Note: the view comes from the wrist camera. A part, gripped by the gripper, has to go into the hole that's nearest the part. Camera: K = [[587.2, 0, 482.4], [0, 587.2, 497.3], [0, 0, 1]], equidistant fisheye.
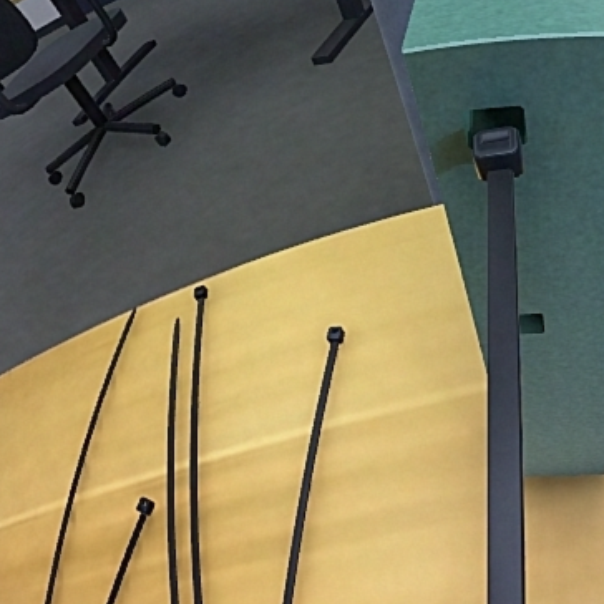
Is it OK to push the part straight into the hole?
Not yet. Turn the part 5° clockwise, as seen from its rear end. Then guide it straight in.

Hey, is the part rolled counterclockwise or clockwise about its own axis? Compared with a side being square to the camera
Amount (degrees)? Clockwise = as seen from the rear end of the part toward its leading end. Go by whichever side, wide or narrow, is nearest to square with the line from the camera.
Counterclockwise, 11°
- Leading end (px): [498, 139]
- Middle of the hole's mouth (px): [495, 127]
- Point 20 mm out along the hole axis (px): [494, 246]
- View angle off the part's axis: 37°
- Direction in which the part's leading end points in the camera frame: [0.00, -0.95, 0.31]
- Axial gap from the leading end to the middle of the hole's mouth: 2.5 mm
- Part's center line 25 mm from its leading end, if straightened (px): [498, 307]
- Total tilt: 1°
